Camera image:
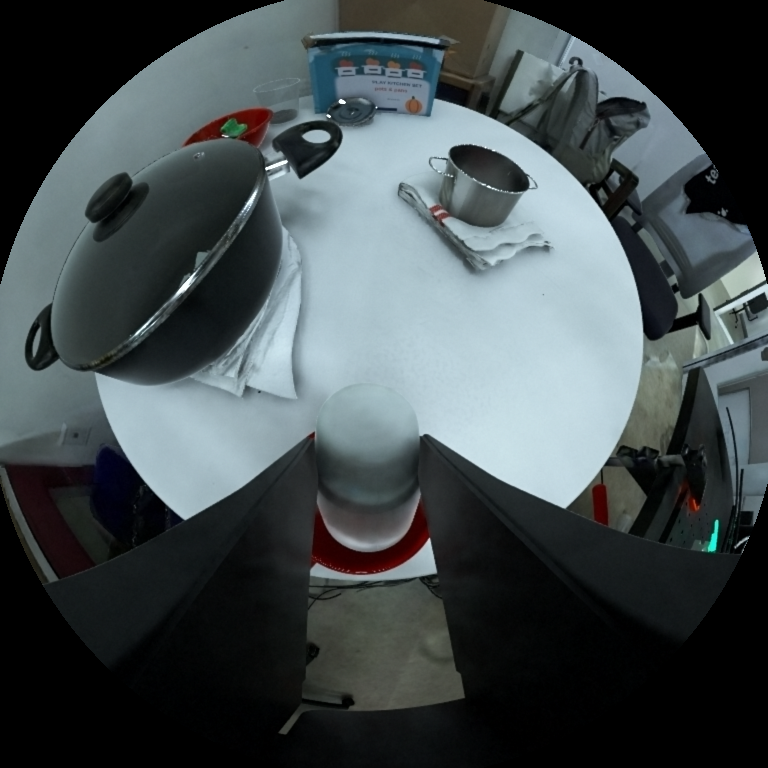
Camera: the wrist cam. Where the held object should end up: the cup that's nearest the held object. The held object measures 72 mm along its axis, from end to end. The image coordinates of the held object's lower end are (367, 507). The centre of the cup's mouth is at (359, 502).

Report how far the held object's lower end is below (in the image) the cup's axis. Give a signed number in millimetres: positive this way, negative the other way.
-1.3
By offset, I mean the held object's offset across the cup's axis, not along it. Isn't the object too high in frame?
Yes
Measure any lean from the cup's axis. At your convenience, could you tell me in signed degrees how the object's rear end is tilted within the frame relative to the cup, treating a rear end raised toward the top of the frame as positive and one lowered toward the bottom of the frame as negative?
+27.7°
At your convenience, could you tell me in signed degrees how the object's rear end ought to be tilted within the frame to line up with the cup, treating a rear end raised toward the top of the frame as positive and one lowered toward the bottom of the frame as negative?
-27.7°
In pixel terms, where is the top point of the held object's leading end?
(367, 465)
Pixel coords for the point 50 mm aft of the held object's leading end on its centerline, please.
(368, 470)
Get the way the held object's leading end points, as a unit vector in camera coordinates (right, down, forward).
[-0.06, 0.64, 0.77]
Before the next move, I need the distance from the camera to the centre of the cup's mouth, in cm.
15.3 cm
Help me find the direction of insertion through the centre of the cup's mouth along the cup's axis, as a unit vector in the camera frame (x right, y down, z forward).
[-0.07, 0.21, 0.98]
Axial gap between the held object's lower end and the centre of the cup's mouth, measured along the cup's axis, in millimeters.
Hard to tell from nearly end-on: roughly 11 to 27 mm. A look from the side would help.
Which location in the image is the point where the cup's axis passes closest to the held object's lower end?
(359, 509)
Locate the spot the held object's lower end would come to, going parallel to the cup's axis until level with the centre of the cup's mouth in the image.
(367, 500)
